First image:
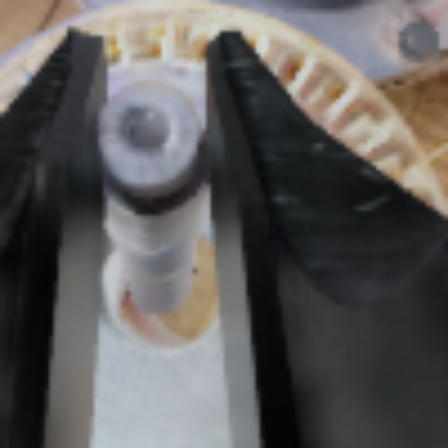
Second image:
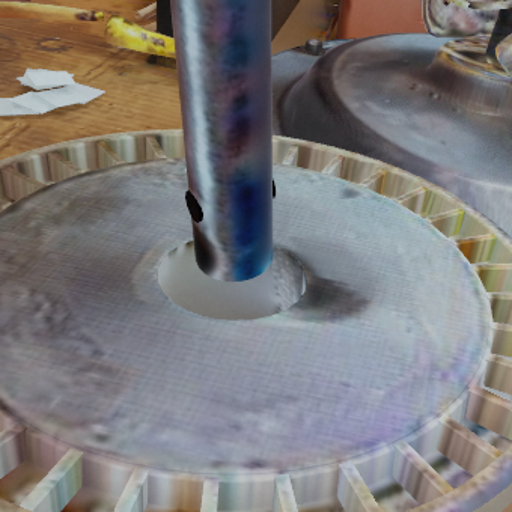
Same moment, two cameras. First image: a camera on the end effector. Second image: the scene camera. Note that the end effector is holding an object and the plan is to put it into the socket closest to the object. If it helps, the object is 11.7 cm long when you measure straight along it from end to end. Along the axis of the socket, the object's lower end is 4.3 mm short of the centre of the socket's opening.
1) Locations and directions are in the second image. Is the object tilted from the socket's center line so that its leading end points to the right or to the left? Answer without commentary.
right

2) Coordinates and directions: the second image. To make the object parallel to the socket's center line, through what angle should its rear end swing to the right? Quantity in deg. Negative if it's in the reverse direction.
5

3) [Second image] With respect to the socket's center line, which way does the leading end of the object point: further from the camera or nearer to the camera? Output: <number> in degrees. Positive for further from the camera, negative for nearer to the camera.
8

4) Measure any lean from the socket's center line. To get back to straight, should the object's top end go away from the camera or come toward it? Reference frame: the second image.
Away

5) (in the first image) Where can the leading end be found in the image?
(159, 281)

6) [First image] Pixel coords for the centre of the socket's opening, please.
(162, 283)

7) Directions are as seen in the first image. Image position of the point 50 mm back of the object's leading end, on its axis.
(156, 236)

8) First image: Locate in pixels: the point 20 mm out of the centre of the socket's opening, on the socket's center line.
(150, 281)

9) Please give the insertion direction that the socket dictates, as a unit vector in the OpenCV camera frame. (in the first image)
[0.10, 0.30, 0.95]

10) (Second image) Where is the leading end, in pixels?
(234, 256)

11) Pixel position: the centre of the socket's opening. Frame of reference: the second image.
(233, 275)

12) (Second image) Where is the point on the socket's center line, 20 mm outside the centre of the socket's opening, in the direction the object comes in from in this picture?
(238, 178)

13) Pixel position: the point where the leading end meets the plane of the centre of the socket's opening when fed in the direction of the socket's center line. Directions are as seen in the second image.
(233, 276)

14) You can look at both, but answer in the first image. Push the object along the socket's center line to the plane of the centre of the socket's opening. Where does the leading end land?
(162, 282)

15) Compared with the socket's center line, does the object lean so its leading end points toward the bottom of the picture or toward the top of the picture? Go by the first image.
down

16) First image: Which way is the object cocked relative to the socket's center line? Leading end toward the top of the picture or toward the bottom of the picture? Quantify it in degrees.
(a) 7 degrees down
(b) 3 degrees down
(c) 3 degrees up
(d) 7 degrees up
a
